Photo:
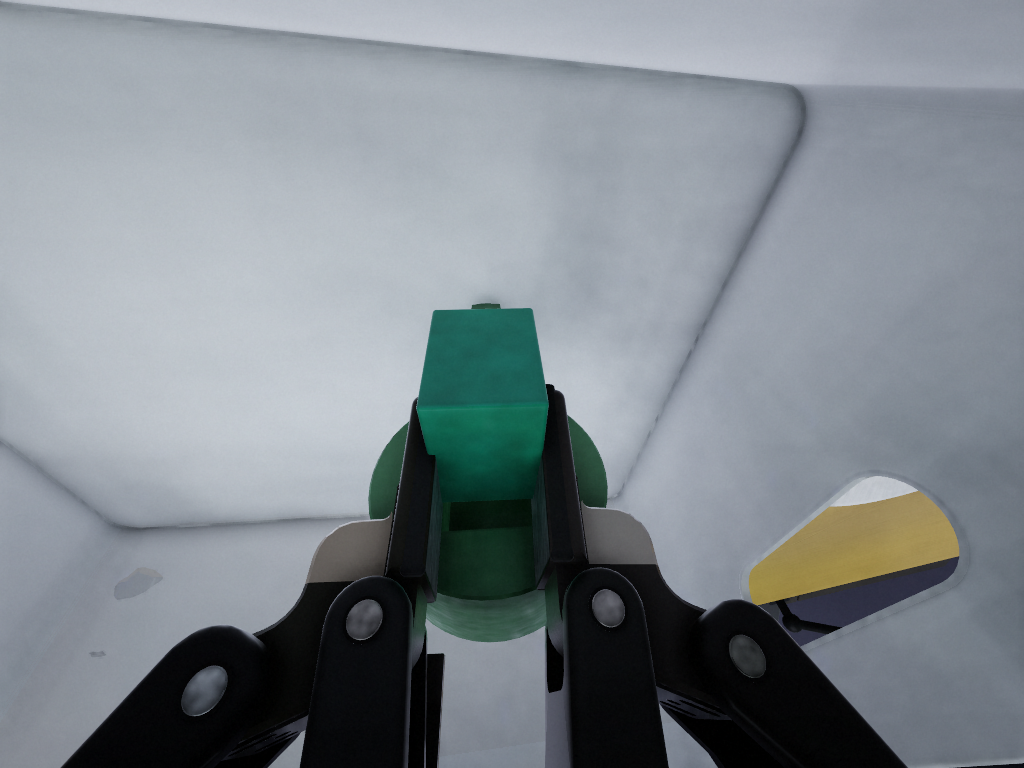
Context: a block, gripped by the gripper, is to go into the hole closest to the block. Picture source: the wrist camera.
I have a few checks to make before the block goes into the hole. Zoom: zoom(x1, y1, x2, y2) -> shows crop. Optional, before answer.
zoom(380, 280, 670, 570)
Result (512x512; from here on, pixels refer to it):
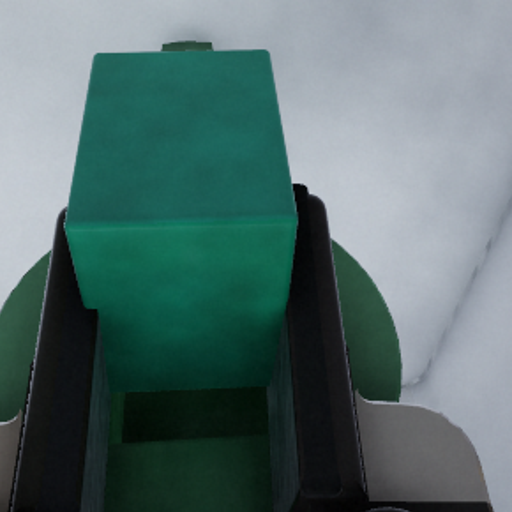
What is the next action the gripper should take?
It's lined up and straight, so push it straight in.
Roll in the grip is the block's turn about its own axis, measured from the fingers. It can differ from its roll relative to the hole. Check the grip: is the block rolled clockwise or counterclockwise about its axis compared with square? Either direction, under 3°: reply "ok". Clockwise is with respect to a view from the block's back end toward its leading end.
ok
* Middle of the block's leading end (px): (191,296)
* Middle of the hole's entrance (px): (192,337)
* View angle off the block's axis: 36°
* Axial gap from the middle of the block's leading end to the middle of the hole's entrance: 9.1 mm
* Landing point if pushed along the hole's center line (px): (193,332)
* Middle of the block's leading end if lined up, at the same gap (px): (189,301)
